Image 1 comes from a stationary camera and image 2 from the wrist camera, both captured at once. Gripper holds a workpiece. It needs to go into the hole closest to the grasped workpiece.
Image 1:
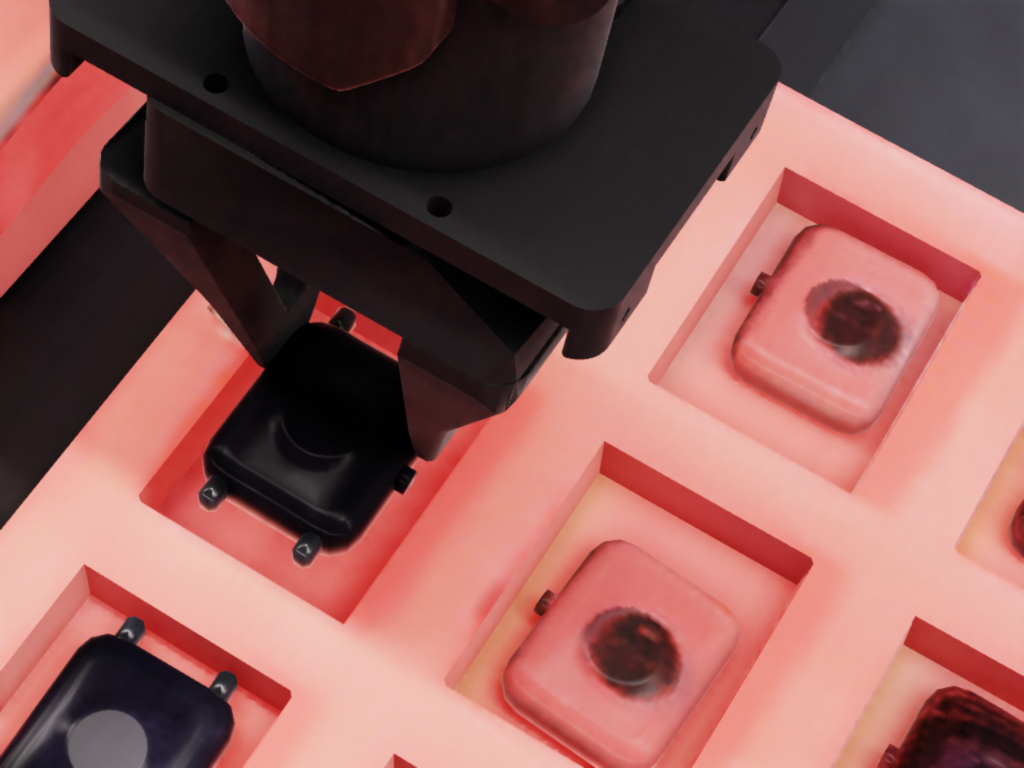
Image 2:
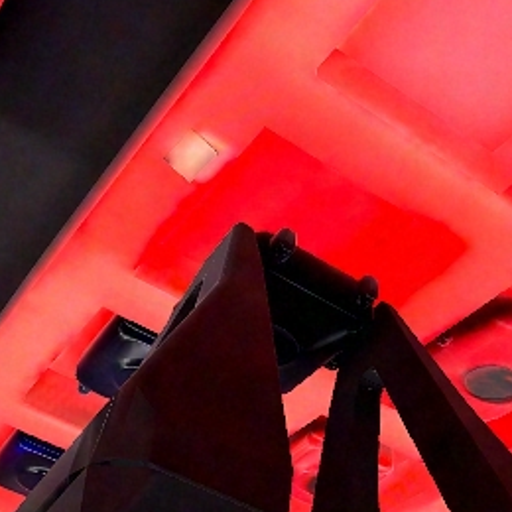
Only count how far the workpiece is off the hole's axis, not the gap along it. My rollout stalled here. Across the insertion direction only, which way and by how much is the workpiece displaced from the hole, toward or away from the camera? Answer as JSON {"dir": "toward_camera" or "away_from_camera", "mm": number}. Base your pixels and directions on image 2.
{"dir": "away_from_camera", "mm": 5}
